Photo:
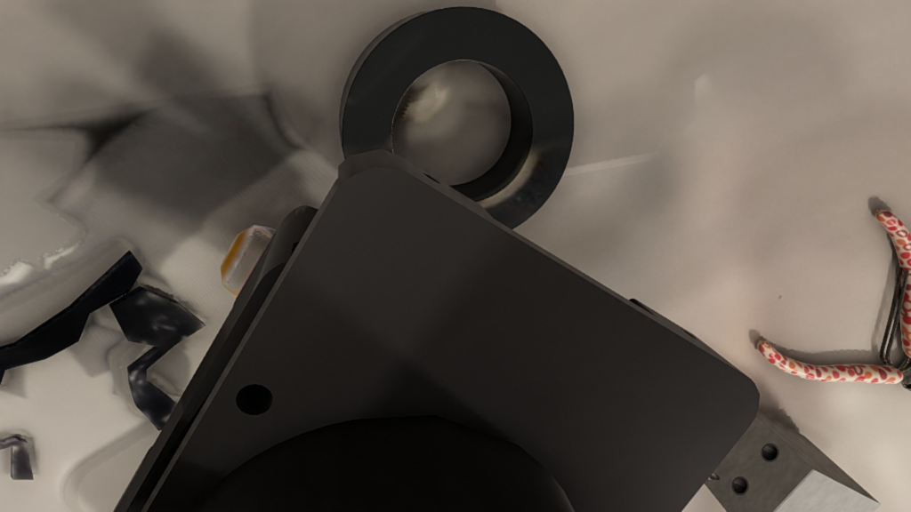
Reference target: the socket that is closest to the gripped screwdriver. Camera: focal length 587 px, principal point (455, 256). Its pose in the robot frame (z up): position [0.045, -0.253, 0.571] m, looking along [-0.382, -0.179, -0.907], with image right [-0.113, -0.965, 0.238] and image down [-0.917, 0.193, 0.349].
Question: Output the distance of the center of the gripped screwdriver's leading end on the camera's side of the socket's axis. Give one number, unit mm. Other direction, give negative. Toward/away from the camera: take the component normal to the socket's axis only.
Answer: -0.1
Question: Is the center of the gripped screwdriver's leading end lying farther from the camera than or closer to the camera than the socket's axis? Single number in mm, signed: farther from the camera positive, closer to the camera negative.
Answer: 0.1
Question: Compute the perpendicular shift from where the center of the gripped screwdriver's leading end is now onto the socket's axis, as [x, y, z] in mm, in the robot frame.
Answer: [0.6, -0.5, -0.2]
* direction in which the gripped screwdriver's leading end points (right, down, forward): [0.81, 0.44, 0.38]
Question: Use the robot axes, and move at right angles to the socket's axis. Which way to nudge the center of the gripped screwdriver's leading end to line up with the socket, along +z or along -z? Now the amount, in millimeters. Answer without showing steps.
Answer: -z, 0.2 mm
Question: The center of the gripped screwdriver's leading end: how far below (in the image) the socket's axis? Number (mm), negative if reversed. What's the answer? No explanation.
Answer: 0.8
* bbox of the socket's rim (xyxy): [733, 477, 747, 493]
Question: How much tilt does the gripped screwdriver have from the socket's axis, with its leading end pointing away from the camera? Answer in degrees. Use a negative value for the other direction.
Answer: 0
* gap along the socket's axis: 12.9 mm
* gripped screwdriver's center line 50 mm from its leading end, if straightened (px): (629, 437)
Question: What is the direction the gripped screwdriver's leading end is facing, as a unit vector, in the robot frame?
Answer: [-0.64, -0.77, 0.00]
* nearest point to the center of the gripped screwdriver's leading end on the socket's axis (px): (719, 476)
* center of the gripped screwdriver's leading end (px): (718, 478)
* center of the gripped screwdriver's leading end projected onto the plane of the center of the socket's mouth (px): (739, 487)
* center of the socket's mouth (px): (740, 485)
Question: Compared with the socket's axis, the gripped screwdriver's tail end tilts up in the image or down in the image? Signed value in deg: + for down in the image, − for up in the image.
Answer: 0
